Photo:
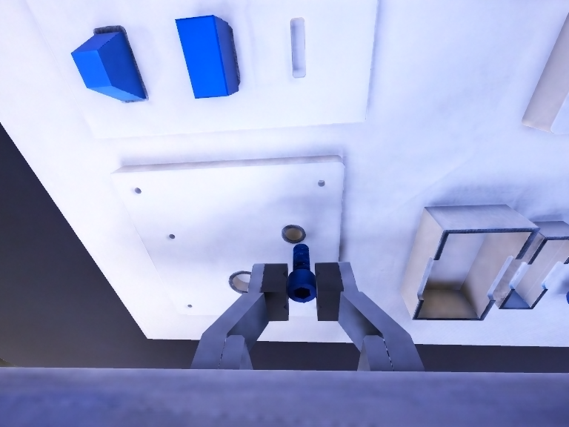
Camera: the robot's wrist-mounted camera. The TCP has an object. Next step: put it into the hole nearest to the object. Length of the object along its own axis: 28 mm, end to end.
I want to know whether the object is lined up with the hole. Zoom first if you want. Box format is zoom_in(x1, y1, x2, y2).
zoom_in(240, 200, 350, 310)
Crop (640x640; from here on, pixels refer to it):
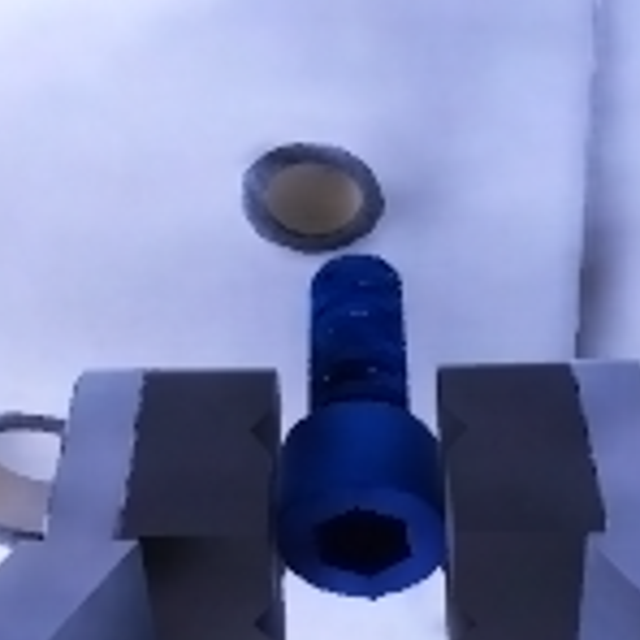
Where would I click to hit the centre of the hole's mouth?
(312, 201)
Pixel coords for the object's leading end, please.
(355, 285)
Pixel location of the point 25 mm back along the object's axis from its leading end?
(361, 510)
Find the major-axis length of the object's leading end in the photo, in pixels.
93 px
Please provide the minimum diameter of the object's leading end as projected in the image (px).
70 px
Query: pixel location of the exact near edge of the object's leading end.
(356, 248)
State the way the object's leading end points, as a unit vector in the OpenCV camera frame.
[0.04, -0.53, 0.85]
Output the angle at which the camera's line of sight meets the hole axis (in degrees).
38°
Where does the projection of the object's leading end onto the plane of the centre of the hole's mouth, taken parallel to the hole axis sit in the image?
(355, 234)
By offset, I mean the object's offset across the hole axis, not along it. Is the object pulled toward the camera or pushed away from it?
pushed
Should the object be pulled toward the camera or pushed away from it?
pulled
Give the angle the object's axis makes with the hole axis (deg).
1°
